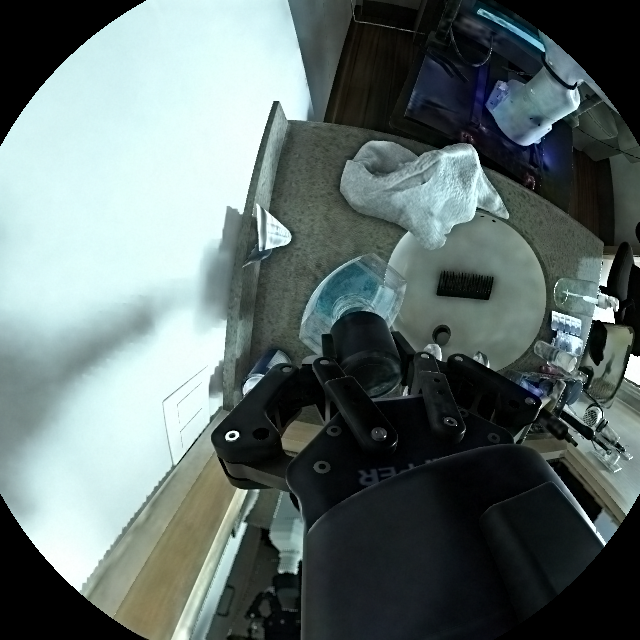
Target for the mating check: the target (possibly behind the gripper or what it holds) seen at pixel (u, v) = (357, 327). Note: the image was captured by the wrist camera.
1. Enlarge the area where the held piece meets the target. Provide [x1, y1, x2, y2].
[300, 290, 420, 410]
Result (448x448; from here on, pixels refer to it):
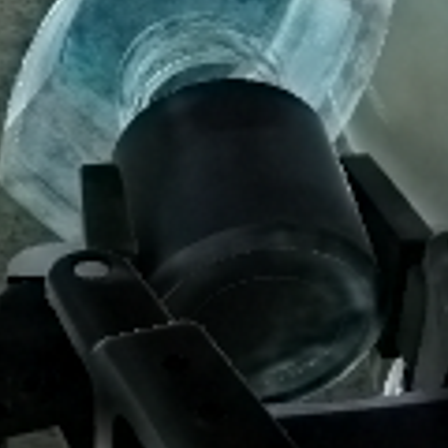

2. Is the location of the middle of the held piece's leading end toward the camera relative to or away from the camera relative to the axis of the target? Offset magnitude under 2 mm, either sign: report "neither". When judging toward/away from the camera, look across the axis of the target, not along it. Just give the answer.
Away

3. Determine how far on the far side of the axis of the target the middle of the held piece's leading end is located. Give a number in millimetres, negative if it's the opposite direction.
3.1

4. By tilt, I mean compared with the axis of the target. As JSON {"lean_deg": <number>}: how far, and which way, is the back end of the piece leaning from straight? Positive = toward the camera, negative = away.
{"lean_deg": -21.1}

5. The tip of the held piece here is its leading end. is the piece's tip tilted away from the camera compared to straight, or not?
no

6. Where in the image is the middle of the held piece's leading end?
[221, 171]

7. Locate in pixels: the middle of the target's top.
[215, 141]

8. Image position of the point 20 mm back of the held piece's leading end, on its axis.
[239, 240]

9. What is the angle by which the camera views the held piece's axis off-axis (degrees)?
37.6°

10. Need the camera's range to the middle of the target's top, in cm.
18.6 cm

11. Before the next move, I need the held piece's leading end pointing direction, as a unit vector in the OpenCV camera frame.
[-0.03, -0.54, 0.84]

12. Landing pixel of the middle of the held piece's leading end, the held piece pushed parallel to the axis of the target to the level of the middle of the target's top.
[217, 156]

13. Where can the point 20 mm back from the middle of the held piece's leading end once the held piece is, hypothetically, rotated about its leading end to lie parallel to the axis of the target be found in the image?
[231, 204]

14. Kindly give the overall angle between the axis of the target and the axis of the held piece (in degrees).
21.1°
